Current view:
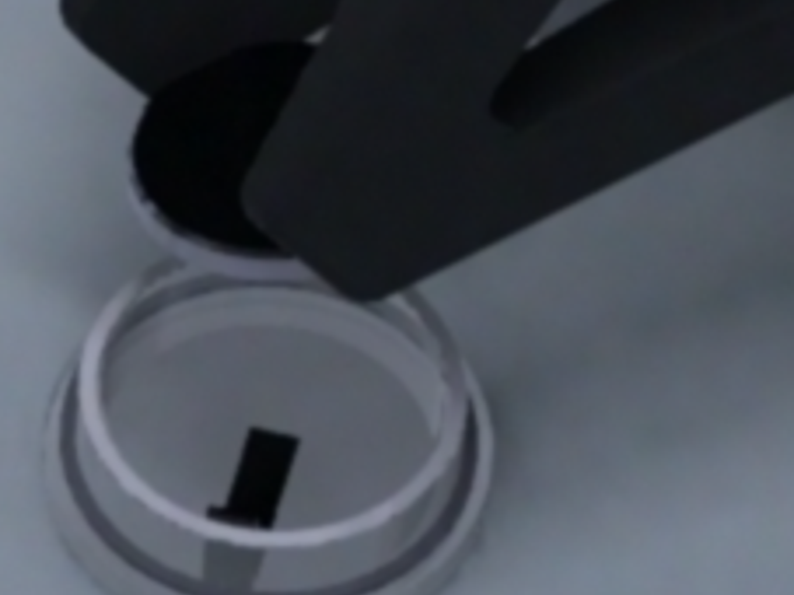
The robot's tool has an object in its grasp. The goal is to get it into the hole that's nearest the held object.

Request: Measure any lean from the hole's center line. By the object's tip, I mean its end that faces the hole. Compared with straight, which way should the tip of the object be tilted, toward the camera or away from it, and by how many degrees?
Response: Away from the camera, 8°
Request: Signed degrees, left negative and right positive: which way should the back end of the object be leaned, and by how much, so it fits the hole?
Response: +6°
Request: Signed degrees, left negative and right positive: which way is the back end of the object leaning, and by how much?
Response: -6°
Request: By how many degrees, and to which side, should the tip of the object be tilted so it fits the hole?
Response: 6° to the left
